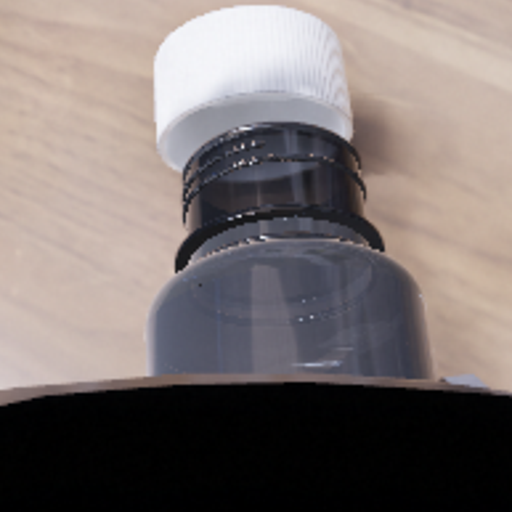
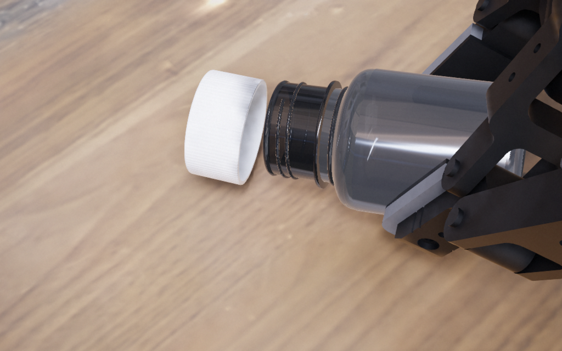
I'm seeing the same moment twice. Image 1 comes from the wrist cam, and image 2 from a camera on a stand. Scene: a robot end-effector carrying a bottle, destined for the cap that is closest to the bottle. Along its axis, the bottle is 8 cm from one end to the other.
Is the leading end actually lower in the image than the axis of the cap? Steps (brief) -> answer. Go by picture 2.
Leading end at [277, 128], cap at [252, 132]
Gap along the axis ≈ 7.8 mm
Pushed straight in, it lands at [254, 123]
Its miss has a component of 9.5 px up in the image
Scale that way ≈ 2.93 px/mm
Offset = 9.5 / 2.93 = 3.2 mm
So: no

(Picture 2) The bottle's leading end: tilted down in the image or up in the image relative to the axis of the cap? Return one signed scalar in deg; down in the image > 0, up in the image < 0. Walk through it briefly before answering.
Leading end at [277, 128]
50 mm back along its center line: [425, 147]
If it were straight, that would be at [423, 158]
The difference has a component of 11.4 px up in the image
At about 3.07 px/mm, that's 11.4 / 3.07 = 3.7 mm
Its rear end leans asin(3.7 / 50) = 4° that way, so its leading end points down in the image
So: 4

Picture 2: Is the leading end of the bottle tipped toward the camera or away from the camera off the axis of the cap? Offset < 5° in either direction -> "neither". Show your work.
If it were straight, the bottle would be seen about 81° from end-on
It's seen about 74° from end-on
Its rear end leans 81 - 74 = 7° toward the camera, so its leading end points away from the camera
So: away

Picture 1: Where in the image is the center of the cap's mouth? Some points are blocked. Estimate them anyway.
[255, 141]

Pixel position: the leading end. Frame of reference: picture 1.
[271, 172]

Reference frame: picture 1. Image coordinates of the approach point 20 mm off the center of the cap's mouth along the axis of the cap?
[265, 240]

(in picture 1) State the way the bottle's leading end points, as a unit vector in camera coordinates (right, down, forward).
[-0.14, -0.89, 0.43]

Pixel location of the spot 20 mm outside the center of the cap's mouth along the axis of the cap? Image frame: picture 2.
[309, 144]

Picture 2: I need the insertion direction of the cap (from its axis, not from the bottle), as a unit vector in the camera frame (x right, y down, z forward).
[-0.97, -0.21, 0.14]

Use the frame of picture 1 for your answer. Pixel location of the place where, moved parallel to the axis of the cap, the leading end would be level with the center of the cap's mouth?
[268, 134]

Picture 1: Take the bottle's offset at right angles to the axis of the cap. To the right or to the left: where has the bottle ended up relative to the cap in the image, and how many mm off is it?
To the right, 2.4 mm
